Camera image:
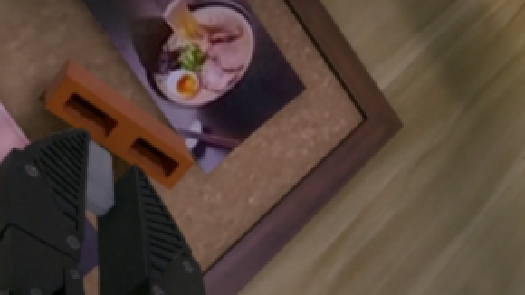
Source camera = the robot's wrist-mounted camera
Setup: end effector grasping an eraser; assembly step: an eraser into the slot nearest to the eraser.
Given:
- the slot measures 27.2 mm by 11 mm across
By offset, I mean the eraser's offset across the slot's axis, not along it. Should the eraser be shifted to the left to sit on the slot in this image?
No

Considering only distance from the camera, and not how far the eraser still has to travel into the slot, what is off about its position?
It is too far from the camera

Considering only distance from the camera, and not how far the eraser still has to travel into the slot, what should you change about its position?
Move it closer to the camera

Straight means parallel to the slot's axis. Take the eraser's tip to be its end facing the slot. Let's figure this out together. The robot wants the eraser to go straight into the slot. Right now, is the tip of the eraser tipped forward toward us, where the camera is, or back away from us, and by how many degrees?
Forward toward us, 6 degrees.

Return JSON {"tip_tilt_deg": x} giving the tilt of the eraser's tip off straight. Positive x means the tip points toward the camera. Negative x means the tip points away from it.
{"tip_tilt_deg": 6}

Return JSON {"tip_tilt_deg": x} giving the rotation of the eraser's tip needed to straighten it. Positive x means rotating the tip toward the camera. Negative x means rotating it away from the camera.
{"tip_tilt_deg": -6}
